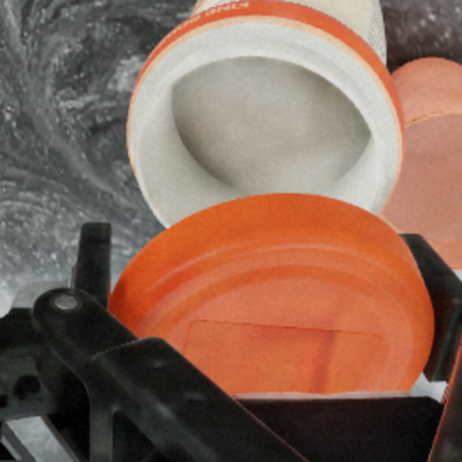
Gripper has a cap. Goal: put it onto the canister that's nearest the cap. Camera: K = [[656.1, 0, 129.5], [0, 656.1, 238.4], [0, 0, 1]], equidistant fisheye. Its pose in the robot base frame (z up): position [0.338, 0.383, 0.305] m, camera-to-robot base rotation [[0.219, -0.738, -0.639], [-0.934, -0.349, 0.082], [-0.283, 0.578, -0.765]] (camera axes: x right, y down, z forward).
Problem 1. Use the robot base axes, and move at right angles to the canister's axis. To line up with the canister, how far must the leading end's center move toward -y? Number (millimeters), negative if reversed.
-14
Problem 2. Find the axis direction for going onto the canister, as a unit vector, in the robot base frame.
[0.00, 0.00, -1.00]
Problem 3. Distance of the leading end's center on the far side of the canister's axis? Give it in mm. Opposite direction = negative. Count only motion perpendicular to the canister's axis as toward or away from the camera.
21
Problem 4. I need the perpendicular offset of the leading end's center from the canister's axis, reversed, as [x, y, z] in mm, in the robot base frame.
[18.9, 13.9, 0.0]
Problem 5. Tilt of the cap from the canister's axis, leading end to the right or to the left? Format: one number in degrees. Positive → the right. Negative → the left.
-16
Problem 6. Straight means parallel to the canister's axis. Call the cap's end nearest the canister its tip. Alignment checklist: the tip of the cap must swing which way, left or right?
right
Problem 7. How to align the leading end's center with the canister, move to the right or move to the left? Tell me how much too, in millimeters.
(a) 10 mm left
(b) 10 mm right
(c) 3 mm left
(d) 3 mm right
a
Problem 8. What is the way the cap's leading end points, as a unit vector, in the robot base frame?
[-0.06, 0.26, -0.96]
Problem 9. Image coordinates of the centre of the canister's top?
(256, 171)
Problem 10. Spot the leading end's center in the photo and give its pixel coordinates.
(266, 327)
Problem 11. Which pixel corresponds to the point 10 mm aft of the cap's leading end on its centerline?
(272, 359)
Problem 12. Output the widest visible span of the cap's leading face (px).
319 px
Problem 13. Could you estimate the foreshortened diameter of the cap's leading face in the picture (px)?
228 px
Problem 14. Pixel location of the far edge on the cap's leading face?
(240, 425)
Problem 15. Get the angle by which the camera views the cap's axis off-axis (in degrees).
46°
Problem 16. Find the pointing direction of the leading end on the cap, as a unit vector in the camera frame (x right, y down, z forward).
[0.01, -0.60, 0.80]
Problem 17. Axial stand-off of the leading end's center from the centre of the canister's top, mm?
32 mm
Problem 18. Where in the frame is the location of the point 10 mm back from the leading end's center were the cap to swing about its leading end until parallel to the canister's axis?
(260, 358)
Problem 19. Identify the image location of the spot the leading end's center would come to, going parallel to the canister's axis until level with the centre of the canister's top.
(281, 246)
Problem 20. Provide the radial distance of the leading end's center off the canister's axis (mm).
23 mm
